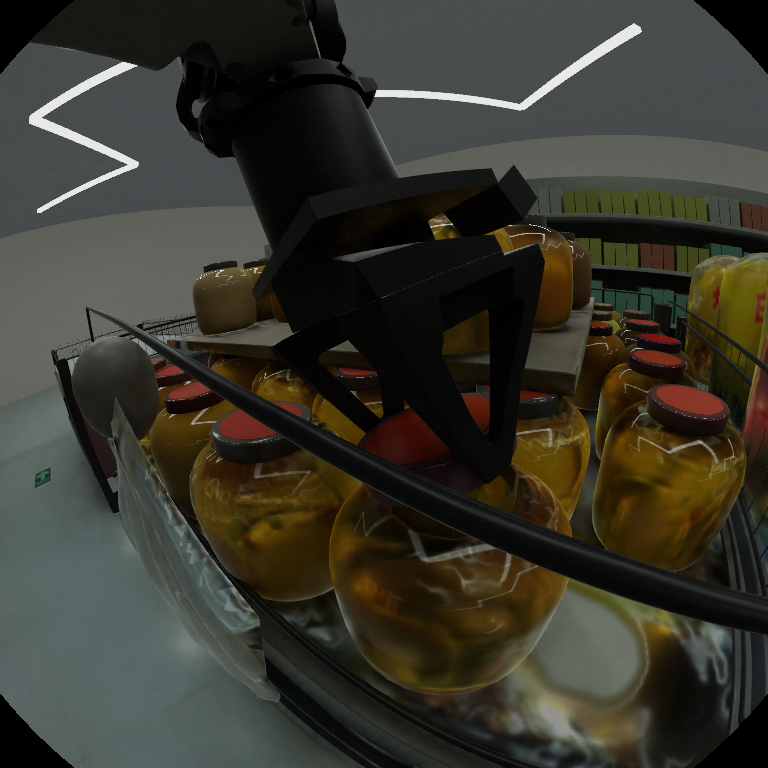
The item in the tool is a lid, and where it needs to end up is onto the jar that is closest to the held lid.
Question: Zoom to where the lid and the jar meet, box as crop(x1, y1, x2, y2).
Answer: crop(280, 300, 560, 580)
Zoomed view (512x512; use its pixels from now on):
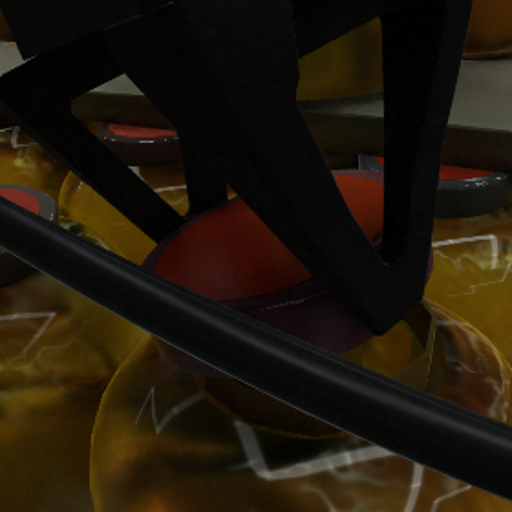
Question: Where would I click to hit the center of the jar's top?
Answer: (315, 318)
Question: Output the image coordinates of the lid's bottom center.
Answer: (289, 283)
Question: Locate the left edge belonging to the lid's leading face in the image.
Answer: (154, 316)
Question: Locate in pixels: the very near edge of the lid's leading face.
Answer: (284, 373)
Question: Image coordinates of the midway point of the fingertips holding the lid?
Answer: (288, 285)
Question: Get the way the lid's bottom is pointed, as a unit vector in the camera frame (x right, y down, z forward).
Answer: [0.34, 0.91, 0.23]
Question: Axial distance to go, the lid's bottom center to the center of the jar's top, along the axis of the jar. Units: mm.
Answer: 11.0 mm
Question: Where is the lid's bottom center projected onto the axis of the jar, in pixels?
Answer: (316, 281)
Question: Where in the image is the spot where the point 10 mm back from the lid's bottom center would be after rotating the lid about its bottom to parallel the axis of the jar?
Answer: (288, 247)
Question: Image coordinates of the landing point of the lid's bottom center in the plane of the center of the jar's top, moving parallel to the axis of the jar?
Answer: (289, 320)
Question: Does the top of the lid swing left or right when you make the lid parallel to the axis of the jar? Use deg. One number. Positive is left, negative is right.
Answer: -16
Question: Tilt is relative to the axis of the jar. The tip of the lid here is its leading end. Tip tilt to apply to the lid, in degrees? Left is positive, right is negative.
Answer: +16°
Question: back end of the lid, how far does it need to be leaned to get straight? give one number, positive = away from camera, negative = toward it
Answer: -2°
